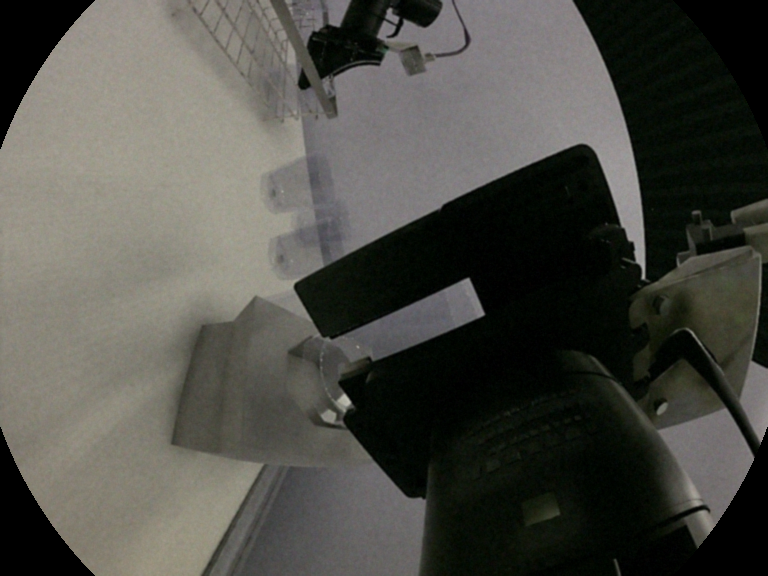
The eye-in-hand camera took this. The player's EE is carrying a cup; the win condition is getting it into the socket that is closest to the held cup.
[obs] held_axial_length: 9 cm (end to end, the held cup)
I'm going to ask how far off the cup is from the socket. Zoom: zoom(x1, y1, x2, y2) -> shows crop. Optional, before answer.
zoom(220, 280, 410, 470)
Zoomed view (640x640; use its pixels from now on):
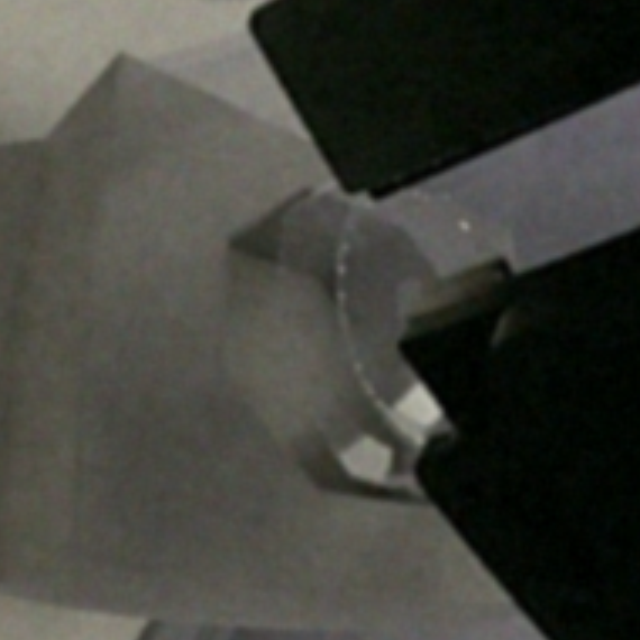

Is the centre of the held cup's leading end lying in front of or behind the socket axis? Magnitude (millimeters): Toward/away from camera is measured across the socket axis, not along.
14.8 mm in front

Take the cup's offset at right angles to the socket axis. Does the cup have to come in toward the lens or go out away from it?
out

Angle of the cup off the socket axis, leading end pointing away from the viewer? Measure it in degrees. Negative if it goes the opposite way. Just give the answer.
-4

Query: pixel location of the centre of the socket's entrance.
[364, 343]

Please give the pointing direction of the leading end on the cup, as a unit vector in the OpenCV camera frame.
[-0.84, 0.38, 0.37]

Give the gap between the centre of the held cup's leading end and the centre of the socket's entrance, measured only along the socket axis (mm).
23.2

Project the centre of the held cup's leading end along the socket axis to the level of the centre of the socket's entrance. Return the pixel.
[322, 370]

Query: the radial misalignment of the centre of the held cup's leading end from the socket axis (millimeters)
14.9
